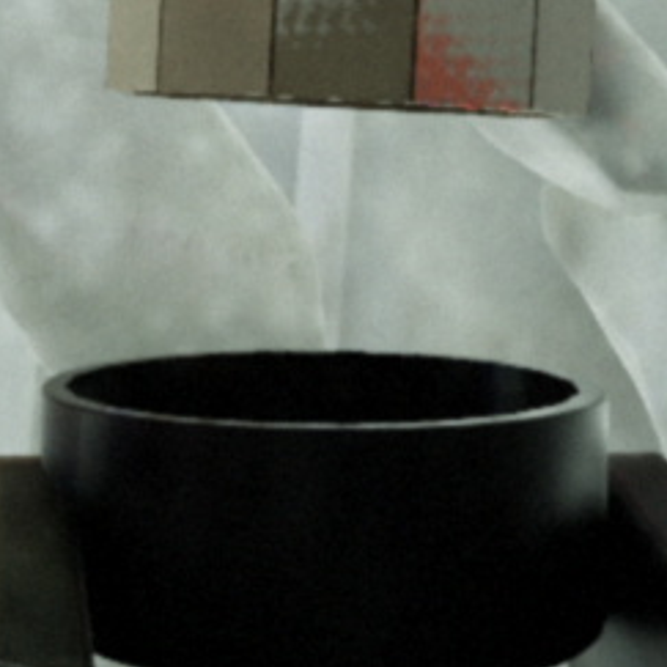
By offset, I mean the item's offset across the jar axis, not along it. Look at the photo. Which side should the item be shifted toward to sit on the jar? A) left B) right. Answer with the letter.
B

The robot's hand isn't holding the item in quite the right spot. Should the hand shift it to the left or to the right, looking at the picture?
It should shift it to the right.

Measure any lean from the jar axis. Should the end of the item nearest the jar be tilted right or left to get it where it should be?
right

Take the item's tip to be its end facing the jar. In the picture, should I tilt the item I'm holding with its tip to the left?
No
